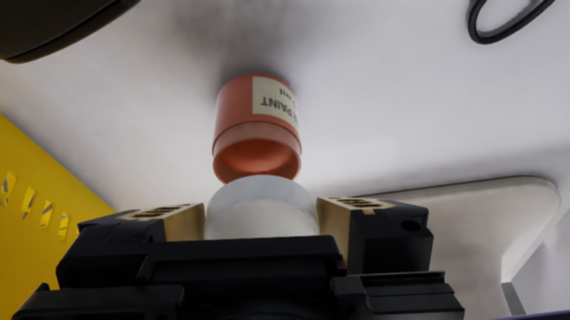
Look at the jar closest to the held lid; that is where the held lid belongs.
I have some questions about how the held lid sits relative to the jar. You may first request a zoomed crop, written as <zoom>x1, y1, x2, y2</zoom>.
<zoom>170, 110, 340, 280</zoom>
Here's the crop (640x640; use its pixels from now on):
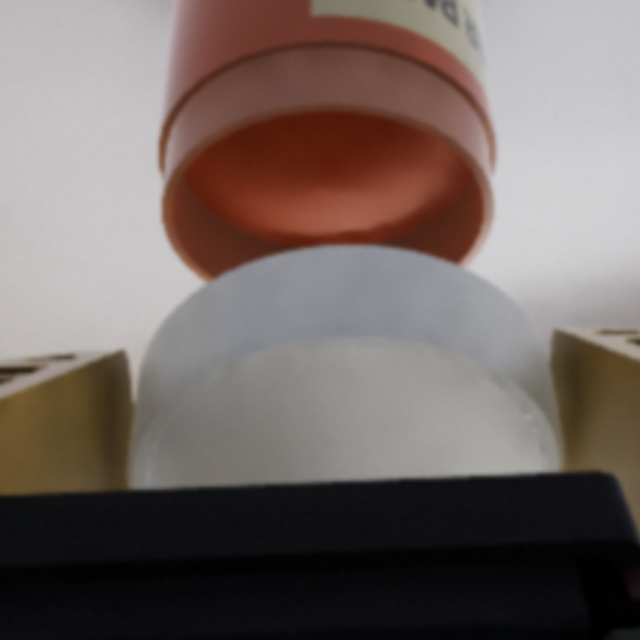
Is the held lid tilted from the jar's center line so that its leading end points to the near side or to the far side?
Far side
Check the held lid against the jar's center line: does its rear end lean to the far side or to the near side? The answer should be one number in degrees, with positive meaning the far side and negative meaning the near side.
-9.8
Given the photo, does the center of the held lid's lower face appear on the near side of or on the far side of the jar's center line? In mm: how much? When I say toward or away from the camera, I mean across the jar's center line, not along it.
Far side, 0.4 mm
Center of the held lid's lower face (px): (346, 395)
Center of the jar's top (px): (329, 218)
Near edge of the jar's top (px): (327, 102)
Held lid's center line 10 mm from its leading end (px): (348, 454)
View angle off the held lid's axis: 47.9 degrees
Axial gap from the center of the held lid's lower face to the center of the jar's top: 30.1 mm
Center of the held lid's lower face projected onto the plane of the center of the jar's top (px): (343, 220)
